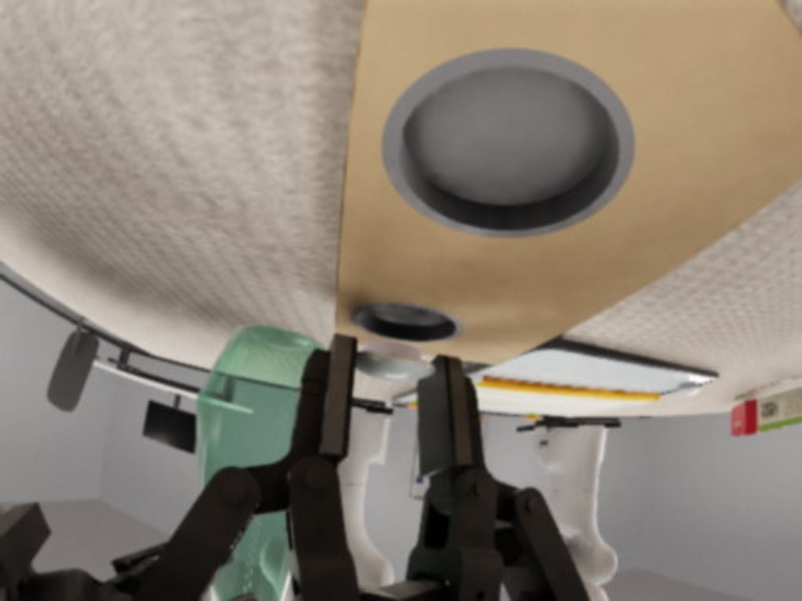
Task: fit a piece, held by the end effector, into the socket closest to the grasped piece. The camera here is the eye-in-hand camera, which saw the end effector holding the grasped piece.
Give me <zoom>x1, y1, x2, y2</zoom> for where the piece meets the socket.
<zoom>290, 210, 520, 440</zoom>
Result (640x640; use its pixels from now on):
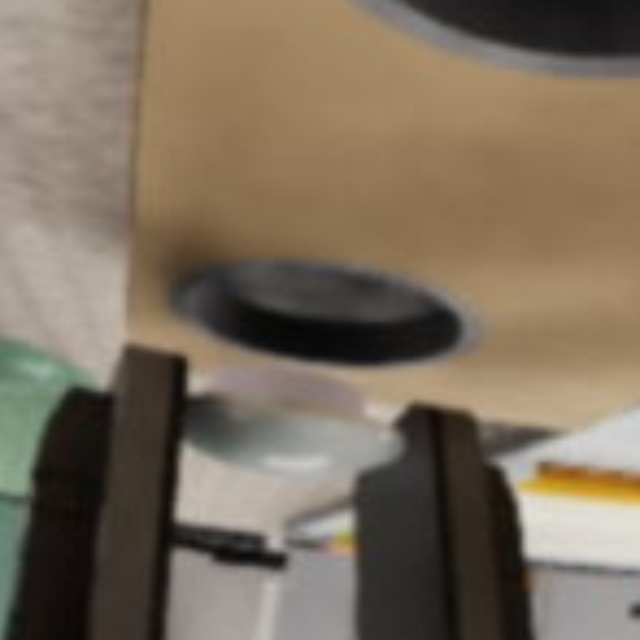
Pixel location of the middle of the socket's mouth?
(324, 322)
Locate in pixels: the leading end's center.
(286, 387)
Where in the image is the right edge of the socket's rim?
(461, 338)
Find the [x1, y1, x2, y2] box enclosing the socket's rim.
[187, 267, 463, 365]
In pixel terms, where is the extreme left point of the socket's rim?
(187, 305)
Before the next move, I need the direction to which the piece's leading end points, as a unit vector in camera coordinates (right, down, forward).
[0.12, -0.92, 0.37]
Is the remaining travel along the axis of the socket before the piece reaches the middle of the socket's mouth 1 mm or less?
no
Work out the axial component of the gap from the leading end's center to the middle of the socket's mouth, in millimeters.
9 mm
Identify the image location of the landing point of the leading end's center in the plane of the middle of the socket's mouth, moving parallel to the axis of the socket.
(295, 316)
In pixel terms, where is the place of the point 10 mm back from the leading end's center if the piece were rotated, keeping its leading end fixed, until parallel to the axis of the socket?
(276, 469)
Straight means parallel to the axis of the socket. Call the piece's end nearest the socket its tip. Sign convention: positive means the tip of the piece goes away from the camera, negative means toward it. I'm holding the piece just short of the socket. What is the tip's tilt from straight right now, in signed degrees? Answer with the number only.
-2
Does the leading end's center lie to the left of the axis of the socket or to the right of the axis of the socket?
left
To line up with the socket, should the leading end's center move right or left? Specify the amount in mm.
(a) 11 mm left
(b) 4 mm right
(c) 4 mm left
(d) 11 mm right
b
